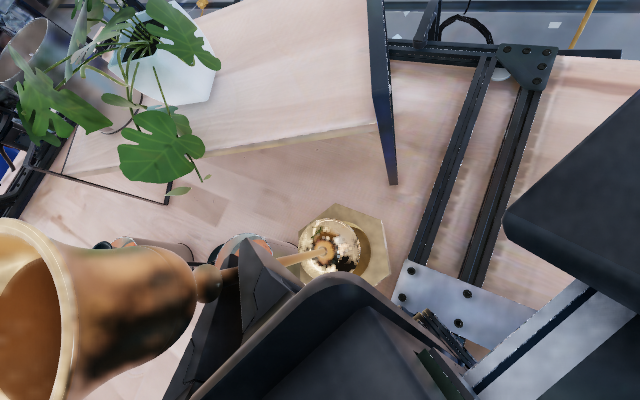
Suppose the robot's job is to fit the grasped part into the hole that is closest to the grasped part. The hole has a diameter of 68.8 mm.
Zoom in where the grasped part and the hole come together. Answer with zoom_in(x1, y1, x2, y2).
zoom_in(120, 40, 450, 370)
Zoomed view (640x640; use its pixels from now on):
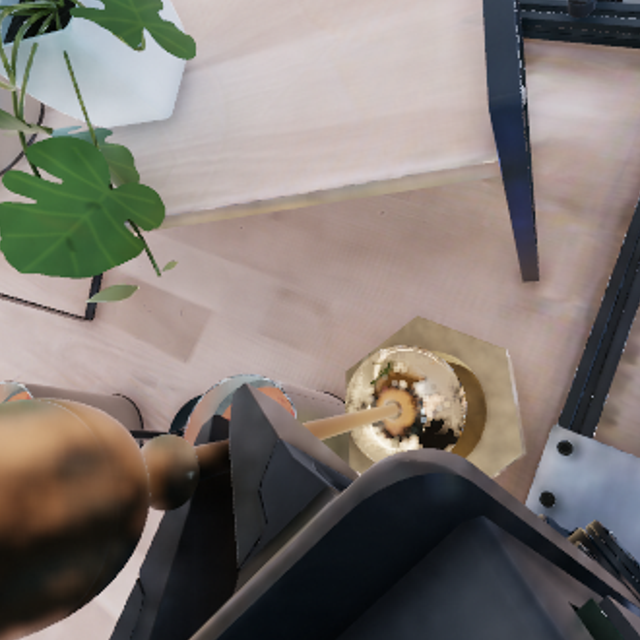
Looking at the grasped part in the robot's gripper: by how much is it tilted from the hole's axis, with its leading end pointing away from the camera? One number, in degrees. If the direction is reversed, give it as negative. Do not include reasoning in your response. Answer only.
8
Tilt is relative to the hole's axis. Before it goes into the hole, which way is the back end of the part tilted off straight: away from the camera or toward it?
The back end is tilted 8° toward the camera.
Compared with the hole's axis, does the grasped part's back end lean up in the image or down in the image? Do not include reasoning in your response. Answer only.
Down
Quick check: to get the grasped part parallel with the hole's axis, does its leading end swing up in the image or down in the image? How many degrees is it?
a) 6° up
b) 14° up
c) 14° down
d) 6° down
d
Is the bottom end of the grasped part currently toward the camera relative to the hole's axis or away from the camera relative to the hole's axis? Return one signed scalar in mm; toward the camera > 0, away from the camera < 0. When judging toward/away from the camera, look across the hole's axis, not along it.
-8.5
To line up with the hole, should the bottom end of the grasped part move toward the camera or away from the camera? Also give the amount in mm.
Toward, 8.5 mm
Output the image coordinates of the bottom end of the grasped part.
[404, 406]
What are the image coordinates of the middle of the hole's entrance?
[426, 409]
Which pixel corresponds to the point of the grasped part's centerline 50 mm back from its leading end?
[384, 412]
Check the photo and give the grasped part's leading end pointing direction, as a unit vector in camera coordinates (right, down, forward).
[0.22, 0.15, 0.96]
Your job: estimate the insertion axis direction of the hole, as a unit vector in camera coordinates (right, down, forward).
[0.31, 0.28, 0.91]
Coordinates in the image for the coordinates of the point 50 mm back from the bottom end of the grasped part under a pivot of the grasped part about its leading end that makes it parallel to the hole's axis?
[374, 396]
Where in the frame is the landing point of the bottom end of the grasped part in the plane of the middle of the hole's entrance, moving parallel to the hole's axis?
[411, 409]
